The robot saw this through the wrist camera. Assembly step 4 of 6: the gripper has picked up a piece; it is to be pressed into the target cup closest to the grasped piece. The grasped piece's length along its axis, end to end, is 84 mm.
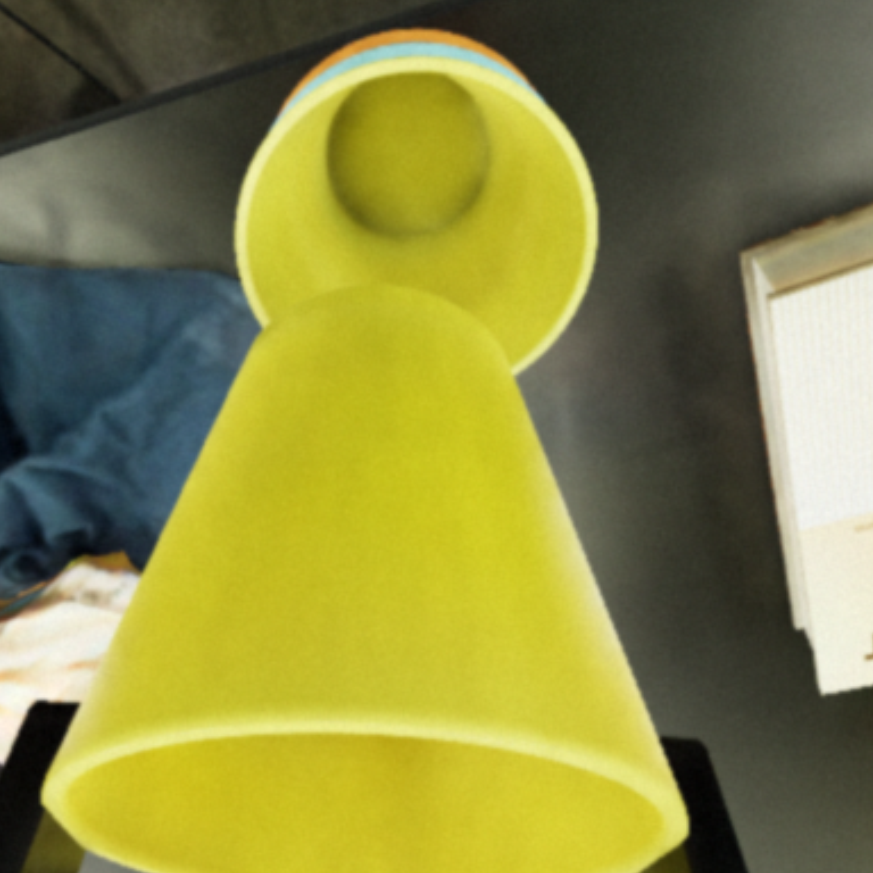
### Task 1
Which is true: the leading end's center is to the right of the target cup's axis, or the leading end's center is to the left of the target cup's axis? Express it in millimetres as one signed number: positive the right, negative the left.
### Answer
-8.3

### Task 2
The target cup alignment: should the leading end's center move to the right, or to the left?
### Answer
right

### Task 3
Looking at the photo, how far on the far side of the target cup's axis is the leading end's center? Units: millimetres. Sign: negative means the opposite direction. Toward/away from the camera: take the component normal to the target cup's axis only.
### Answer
19.9

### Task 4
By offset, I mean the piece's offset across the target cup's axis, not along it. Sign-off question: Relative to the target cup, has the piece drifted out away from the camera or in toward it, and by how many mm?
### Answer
Out away from the camera, 19.9 mm

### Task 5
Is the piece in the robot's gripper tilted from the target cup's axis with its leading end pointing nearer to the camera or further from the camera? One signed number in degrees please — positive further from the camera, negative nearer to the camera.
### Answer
-10.0

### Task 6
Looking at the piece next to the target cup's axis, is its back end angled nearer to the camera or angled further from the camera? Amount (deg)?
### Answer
10.0° further
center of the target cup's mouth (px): x=414, y=258
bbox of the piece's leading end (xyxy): [244, 280, 509, 476]
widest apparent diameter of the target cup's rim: 341 px
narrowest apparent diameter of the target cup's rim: 319 px
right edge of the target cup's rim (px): x=585, y=255
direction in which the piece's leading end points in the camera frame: [0.04, -0.72, 0.69]
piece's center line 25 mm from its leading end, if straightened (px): x=373, y=467
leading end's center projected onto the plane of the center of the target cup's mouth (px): x=378, y=338
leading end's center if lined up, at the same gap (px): x=417, y=305
